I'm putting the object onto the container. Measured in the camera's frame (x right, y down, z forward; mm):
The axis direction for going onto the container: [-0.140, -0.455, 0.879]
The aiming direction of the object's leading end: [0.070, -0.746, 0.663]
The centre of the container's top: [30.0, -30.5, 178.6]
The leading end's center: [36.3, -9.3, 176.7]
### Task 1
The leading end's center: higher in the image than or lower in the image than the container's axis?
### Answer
lower

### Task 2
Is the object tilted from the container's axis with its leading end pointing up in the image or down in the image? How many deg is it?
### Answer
up, 21 degrees

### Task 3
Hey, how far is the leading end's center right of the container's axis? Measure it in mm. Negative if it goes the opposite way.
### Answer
4.6

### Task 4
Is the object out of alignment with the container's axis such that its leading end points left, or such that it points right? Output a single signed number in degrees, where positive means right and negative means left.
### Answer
12
